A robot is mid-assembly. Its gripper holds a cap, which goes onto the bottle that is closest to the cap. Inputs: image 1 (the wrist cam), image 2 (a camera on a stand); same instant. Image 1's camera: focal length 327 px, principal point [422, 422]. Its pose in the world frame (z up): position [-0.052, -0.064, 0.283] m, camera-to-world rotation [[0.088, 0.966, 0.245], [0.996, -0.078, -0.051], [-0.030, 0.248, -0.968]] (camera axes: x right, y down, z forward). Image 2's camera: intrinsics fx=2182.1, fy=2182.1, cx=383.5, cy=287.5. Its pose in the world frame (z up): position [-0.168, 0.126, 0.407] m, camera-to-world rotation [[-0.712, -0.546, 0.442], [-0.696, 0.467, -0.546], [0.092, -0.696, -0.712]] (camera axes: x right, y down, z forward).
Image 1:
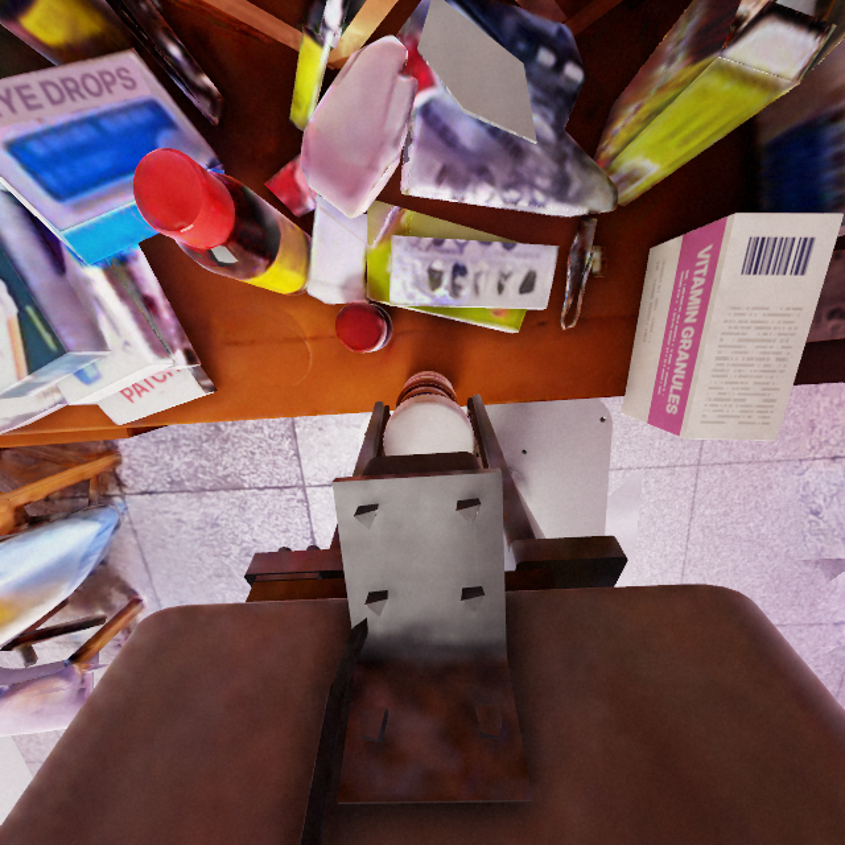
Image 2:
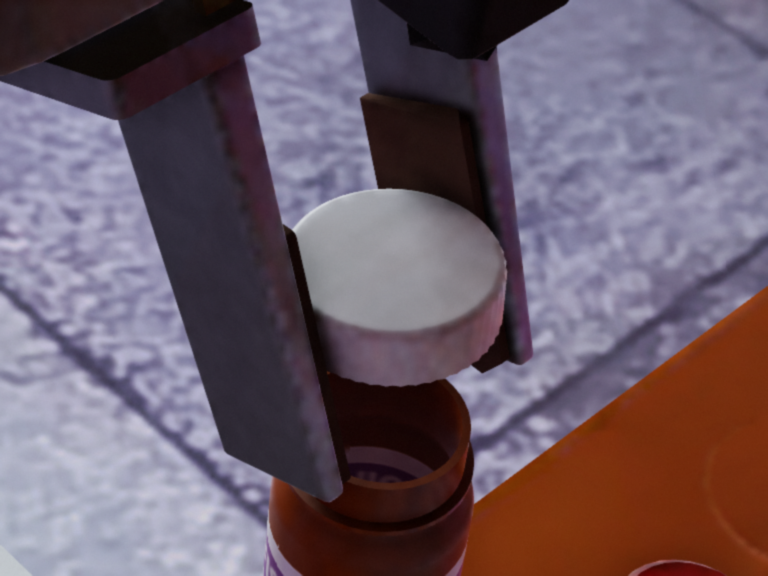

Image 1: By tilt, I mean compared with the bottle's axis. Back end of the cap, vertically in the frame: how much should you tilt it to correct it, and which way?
5°, up
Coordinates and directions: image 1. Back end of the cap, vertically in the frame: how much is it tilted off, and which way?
5°, down
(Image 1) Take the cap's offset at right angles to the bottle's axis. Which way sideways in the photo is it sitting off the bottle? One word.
right
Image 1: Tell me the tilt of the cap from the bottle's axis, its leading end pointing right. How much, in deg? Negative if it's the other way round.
0
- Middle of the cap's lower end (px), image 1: [428, 435]
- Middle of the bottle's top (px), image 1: [426, 418]
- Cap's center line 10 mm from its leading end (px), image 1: [428, 444]
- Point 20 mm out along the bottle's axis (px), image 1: [425, 429]
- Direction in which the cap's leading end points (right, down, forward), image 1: [0.02, -0.32, 0.95]
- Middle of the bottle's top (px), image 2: [382, 420]
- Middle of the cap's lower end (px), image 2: [391, 307]
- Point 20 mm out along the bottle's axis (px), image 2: [393, 342]
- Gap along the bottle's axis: 29.5 mm
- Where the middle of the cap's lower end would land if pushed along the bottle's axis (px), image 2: [375, 423]
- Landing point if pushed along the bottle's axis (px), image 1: [429, 419]
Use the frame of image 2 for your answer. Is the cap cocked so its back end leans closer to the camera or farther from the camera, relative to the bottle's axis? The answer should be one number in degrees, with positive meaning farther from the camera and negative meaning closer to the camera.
3
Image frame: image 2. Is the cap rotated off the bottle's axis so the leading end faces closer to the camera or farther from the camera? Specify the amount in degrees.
Closer, 3°
